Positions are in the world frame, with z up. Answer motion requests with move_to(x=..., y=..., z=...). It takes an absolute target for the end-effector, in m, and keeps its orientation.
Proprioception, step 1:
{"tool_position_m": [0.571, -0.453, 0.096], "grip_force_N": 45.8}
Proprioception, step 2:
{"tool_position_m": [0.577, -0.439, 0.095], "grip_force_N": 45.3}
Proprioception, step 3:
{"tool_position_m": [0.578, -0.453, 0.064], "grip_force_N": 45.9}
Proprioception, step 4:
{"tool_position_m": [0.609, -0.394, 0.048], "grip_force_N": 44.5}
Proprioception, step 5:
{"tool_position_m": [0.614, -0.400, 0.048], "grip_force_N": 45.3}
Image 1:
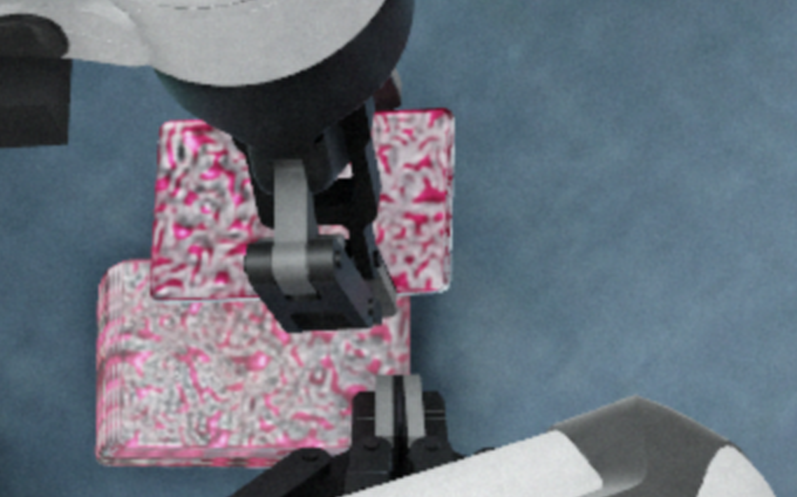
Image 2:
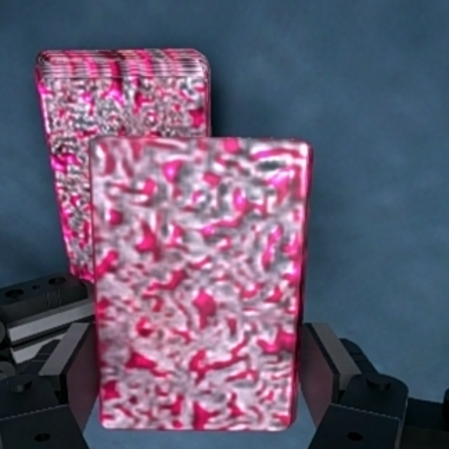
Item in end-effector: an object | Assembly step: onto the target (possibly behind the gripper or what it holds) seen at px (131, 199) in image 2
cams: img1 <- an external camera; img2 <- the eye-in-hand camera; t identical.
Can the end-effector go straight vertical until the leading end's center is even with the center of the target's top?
move_to(x=0.614, y=-0.400, z=0.002)
